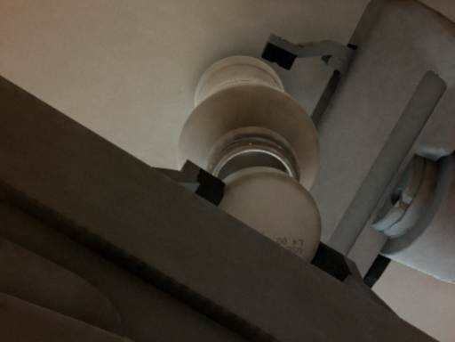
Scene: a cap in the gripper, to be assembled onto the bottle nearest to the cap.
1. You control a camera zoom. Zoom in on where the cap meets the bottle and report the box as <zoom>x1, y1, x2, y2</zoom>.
<zoom>150, 100, 370, 320</zoom>
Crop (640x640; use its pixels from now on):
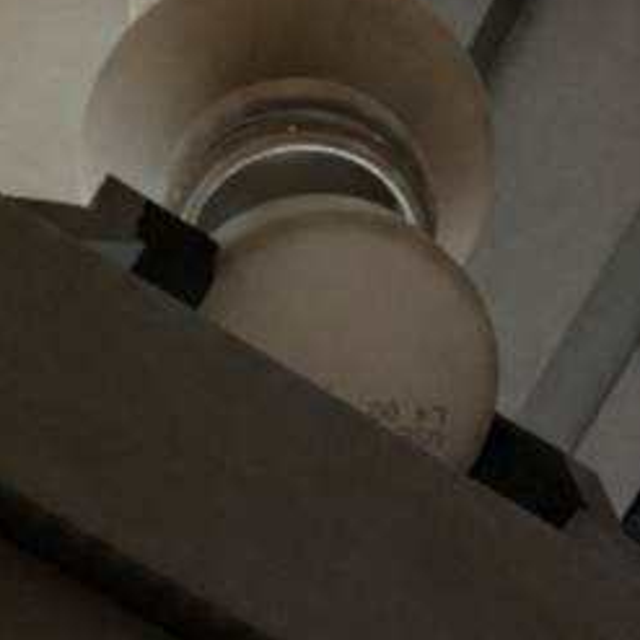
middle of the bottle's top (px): x=301, y=258
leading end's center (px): x=316, y=355
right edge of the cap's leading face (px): x=475, y=327
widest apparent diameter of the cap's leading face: 326 px
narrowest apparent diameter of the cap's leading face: 315 px
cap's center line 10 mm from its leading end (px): x=328, y=377
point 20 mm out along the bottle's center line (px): x=312, y=320
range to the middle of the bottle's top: 18.2 cm
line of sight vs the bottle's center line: 22 degrees
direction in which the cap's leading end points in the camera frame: [-0.06, -0.13, 0.99]
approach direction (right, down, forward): [-0.01, -0.33, 0.94]
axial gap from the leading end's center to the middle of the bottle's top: 21.7 mm
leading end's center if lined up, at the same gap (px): x=312, y=326
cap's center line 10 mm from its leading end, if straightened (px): x=322, y=395
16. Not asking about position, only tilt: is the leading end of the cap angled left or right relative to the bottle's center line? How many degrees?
5 degrees left
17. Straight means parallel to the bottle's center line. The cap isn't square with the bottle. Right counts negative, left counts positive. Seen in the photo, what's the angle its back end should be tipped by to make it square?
5°
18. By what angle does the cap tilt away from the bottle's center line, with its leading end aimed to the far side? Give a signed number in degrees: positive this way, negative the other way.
12
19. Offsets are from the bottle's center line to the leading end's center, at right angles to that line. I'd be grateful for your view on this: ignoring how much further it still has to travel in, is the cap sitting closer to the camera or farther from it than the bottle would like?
farther
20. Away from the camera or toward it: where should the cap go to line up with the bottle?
Toward it
